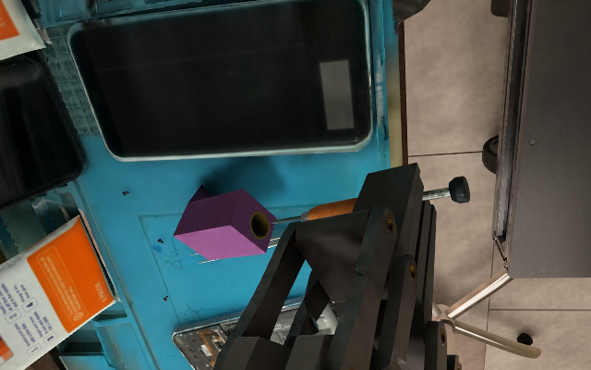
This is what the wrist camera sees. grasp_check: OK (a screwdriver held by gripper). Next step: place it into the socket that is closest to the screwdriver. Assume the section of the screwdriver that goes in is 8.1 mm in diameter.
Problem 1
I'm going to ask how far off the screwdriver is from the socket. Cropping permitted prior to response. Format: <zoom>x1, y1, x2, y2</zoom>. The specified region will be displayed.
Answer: <zoom>210, 200, 320, 310</zoom>
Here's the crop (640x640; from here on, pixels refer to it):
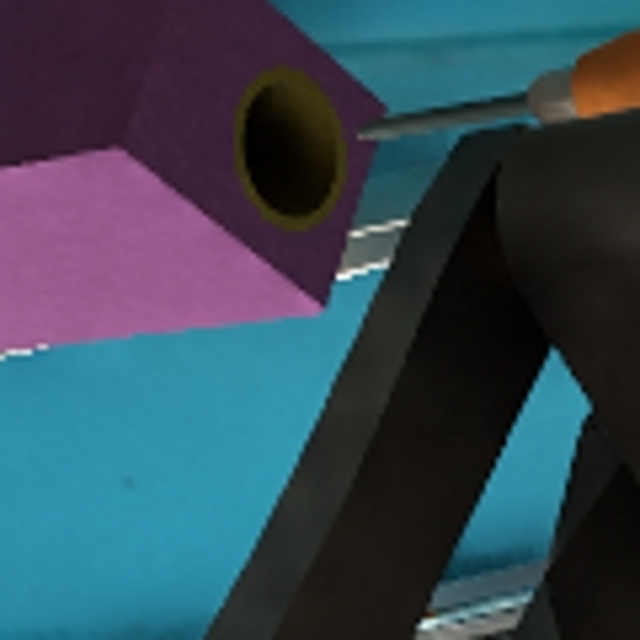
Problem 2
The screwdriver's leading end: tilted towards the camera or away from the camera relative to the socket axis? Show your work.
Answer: If it were straight, the screwdriver would be seen about 49° from end-on
It's seen about 54° from end-on
Its rear end leans 54 - 49 = 5° away from the camera, so its leading end points towards the camera
Answer: Towards
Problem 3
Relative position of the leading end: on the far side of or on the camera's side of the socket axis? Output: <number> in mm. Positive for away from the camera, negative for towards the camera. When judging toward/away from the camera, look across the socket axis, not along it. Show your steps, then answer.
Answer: Leading end at (355, 133), socket at (290, 148)
Gap along the axis ≈ 8.3 mm
Pushed straight in, it lands at (289, 144)
Its miss has a component of 0.4 px towards the camera
Scale that way ≈ 7.26 px/mm
Offset = 0.4 / 7.26 = 0.1 mm
Answer: -0.1
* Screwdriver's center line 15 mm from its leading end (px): (491, 109)
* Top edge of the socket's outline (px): (279, 80)
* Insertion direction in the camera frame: [-0.78, 0.18, 0.60]
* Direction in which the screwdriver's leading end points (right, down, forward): [-0.83, 0.19, 0.53]
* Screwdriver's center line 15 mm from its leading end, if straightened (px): (483, 110)
